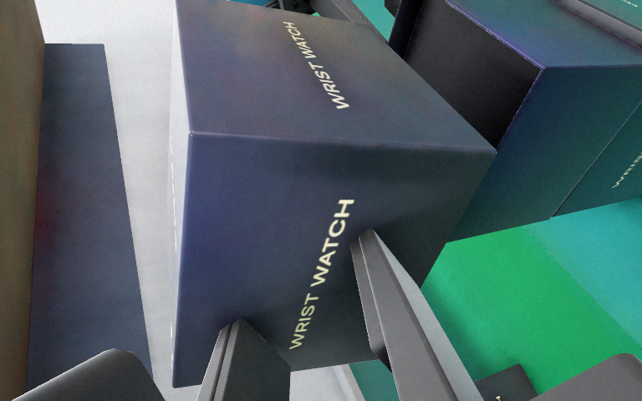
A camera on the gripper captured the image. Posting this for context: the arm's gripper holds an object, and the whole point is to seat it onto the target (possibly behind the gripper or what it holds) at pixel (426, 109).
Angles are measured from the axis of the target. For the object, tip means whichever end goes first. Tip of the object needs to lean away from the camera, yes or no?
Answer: Yes
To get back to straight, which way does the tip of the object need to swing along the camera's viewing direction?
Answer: Away from the camera
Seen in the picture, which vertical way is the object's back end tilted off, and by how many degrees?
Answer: Up, 8°
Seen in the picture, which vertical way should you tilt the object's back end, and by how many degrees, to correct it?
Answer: Down, 8°
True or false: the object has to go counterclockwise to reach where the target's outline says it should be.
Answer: False.
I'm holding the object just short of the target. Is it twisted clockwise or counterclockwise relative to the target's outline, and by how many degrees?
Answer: Counterclockwise, 4 degrees.
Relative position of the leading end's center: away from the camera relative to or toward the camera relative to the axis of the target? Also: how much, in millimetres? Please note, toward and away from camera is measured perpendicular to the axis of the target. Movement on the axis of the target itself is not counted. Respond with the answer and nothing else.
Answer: toward, 18 mm
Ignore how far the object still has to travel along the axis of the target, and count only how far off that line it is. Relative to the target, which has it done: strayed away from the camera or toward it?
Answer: toward
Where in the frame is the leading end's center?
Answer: (373, 186)
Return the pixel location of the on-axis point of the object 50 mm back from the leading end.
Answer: (243, 182)
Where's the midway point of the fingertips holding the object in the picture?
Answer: (318, 307)
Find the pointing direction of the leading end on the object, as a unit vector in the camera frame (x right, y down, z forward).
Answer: [0.93, 0.01, 0.36]
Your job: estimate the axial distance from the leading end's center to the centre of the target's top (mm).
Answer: 42 mm
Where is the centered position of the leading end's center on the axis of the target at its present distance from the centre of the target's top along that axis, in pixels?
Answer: (344, 114)
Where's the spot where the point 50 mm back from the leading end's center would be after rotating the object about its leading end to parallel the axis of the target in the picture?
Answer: (246, 204)
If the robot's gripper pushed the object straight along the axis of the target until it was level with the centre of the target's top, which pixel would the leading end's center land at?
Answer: (458, 173)
